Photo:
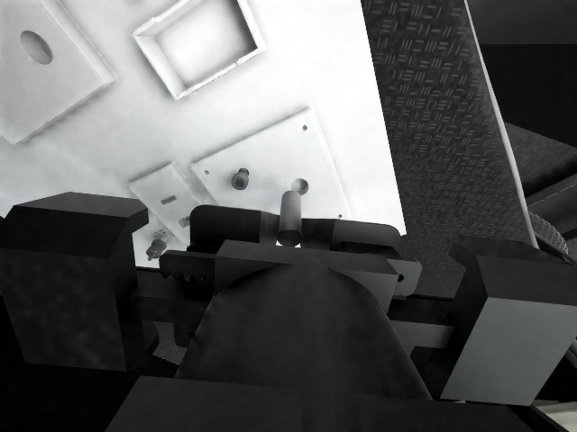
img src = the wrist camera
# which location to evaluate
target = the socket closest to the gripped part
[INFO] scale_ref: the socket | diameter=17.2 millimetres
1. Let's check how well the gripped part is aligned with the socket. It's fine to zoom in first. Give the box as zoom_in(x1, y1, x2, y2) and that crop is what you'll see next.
zoom_in(230, 170, 330, 270)
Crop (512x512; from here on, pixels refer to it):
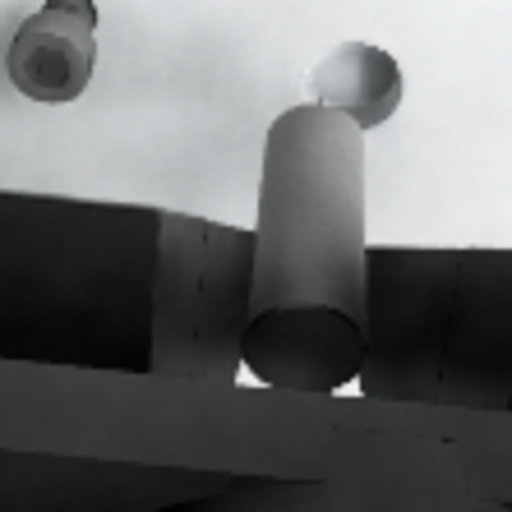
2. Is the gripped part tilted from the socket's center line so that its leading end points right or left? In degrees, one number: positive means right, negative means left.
1.0
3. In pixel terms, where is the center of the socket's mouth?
[352, 88]
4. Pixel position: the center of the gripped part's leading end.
[315, 144]
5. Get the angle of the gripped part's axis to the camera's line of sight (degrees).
32.3°
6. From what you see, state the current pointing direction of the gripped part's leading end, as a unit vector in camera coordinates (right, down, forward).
[0.04, -0.60, 0.80]
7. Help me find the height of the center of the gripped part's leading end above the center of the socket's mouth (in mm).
18.5 mm
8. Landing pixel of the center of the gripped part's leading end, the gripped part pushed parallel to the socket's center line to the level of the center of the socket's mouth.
[316, 87]
